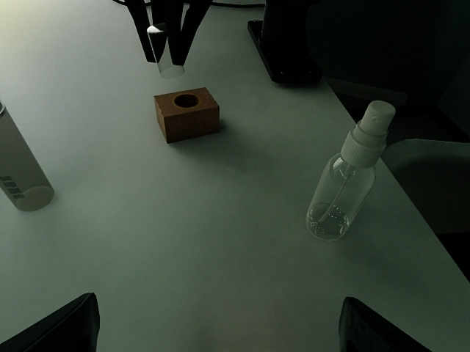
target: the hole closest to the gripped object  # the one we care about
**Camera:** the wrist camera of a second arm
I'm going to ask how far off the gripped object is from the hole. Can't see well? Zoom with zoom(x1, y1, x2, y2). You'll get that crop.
zoom(90, 0, 230, 140)
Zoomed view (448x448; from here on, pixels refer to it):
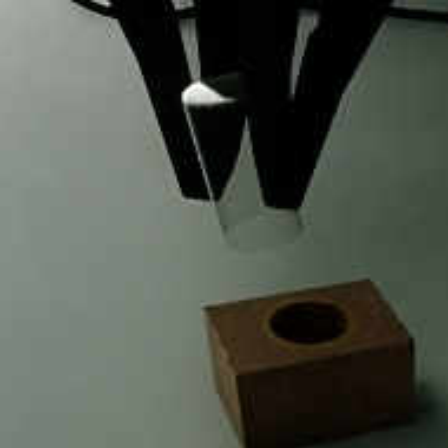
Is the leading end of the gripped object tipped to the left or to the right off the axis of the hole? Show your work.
Leading end at (263, 232)
30 mm back along its center line: (235, 129)
If it were straight, that would be at (253, 128)
The difference has a component of 17.5 px to the left
At about 3.76 px/mm, that's 17.5 / 3.76 = 4.7 mm
Its top leans asin(4.7 / 30) = 9° that way, so its leading end points to the right
Answer: right
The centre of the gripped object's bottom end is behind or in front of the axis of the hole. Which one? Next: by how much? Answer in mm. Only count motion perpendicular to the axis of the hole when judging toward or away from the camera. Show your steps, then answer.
Leading end at (263, 232), hole at (309, 322)
Gap along the axis ≈ 26.8 mm
Pushed straight in, it lands at (271, 312)
Its miss has a component of 11.1 px away from the viewer
Scale that way ≈ 1.72 px/mm
Offset = 11.1 / 1.72 = 6.5 mm
Answer: 6.5 mm behind
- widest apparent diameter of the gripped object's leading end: 81 px
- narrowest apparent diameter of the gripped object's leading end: 36 px
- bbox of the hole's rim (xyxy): [269, 301, 348, 344]
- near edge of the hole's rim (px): (311, 344)
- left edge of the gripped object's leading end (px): (223, 239)
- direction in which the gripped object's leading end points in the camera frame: [0.10, 0.69, 0.72]
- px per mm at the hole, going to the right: 3.2
